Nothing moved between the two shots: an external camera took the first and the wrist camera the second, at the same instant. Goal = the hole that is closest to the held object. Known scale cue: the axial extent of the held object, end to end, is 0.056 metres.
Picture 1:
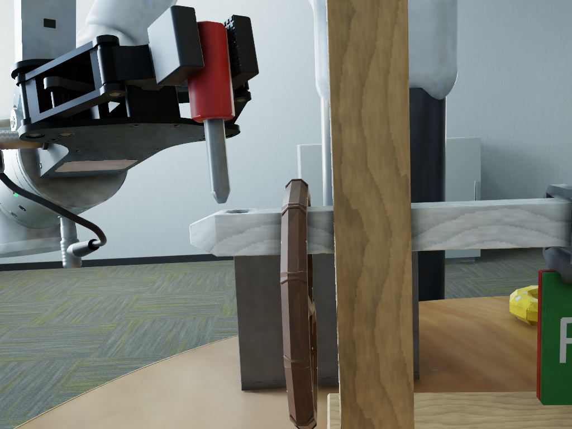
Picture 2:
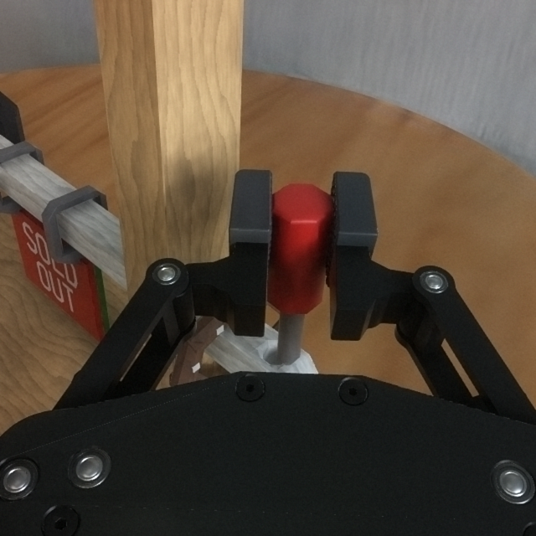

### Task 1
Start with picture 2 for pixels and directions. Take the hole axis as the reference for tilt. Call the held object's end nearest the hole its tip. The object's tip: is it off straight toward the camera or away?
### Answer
Away, by 6.1°.
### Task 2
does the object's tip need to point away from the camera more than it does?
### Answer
no
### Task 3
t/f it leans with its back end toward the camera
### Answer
true
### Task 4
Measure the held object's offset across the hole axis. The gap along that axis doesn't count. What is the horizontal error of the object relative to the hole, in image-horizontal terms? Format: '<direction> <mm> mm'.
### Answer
right 3.6 mm
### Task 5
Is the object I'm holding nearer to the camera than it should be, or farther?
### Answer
It's nearer than it should be.
